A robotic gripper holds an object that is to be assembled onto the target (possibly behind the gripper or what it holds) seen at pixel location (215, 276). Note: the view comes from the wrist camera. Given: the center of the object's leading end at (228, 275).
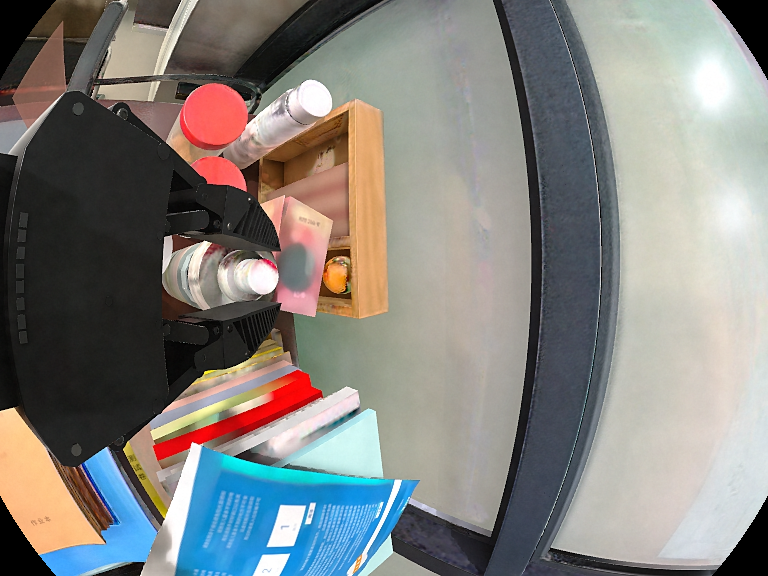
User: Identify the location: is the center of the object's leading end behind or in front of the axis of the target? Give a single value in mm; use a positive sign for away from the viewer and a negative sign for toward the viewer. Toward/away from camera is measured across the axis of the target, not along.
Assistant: -4
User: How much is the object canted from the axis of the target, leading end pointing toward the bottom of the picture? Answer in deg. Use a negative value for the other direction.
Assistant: 0
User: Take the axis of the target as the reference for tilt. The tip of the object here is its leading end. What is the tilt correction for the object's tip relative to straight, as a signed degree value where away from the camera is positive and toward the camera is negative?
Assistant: +2°
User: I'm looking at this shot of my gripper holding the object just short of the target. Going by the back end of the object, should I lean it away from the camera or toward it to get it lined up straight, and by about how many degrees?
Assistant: Toward the camera, 2°
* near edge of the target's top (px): (185, 275)
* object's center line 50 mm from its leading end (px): (259, 276)
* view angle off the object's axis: 22 deg
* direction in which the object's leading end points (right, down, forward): [-0.78, -0.04, 0.62]
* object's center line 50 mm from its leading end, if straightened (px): (257, 276)
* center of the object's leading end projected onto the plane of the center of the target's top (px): (211, 275)
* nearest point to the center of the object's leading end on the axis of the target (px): (232, 276)
